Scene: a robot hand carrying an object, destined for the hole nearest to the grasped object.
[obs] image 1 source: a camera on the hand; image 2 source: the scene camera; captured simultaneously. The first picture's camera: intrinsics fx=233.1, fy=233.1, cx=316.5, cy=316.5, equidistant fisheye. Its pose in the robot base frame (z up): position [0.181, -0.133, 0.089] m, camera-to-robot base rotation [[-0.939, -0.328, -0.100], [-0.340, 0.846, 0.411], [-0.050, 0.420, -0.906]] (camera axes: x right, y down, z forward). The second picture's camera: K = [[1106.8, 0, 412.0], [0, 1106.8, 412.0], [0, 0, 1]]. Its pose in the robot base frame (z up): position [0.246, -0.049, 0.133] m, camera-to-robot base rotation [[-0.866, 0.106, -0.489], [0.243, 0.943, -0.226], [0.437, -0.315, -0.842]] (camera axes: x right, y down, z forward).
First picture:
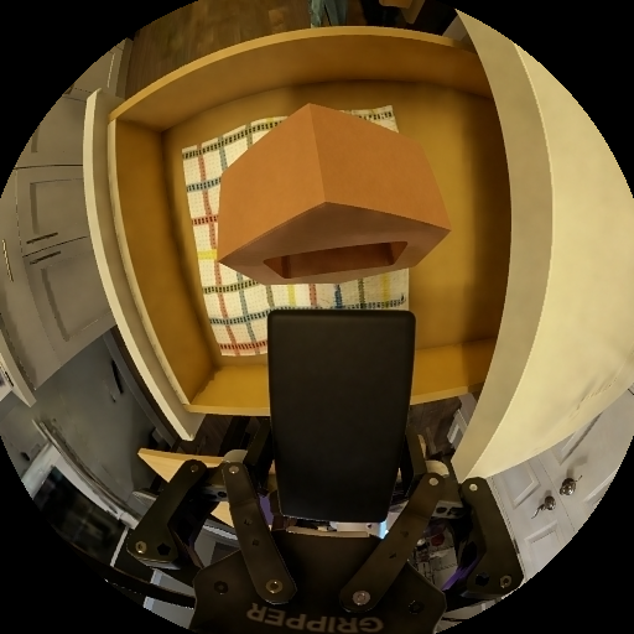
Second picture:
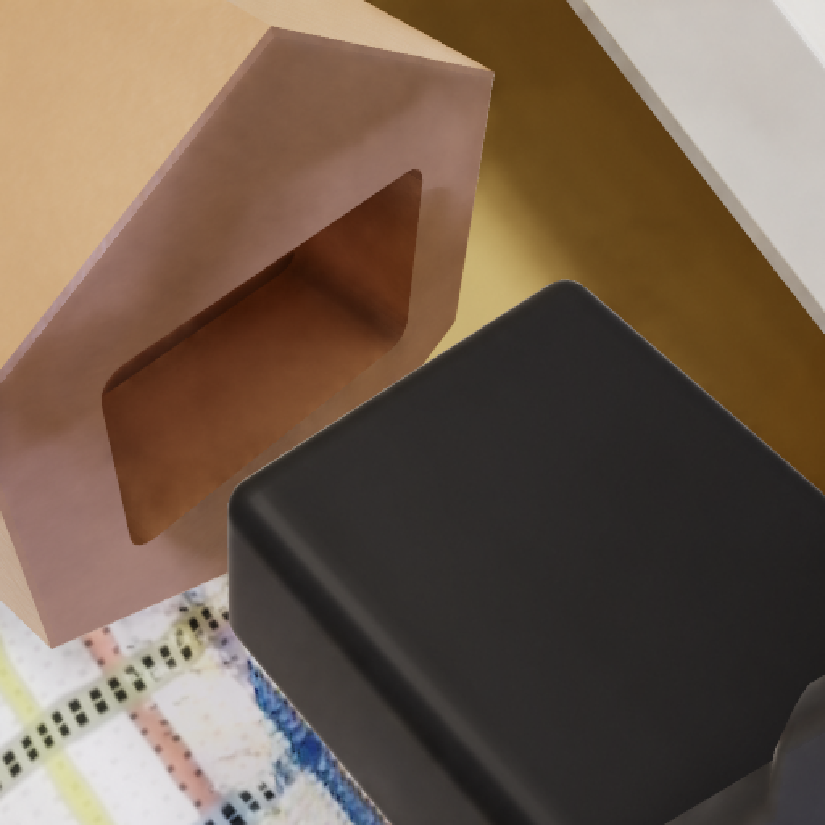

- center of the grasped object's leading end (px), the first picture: [342, 309]
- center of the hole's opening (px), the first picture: [336, 261]
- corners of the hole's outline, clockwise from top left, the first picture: [259, 260], [410, 240], [393, 265], [284, 279]
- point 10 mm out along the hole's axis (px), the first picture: [339, 278]
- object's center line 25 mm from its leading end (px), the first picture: [341, 352]
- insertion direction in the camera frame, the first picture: [-0.11, -0.99, 0.07]
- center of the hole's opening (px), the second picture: [280, 356]
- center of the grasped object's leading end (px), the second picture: [392, 442]
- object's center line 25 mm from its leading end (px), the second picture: [490, 543]
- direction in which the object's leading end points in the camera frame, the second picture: [-0.66, -0.66, 0.36]
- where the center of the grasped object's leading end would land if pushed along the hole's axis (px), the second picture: [278, 359]
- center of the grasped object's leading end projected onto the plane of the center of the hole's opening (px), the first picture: [336, 262]
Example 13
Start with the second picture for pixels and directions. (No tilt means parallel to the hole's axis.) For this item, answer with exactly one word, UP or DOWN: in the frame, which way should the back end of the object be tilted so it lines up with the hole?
UP
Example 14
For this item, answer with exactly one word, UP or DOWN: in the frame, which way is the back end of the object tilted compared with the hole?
DOWN
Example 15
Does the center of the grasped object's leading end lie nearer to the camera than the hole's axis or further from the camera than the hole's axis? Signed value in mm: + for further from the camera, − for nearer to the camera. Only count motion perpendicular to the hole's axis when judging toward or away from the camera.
0
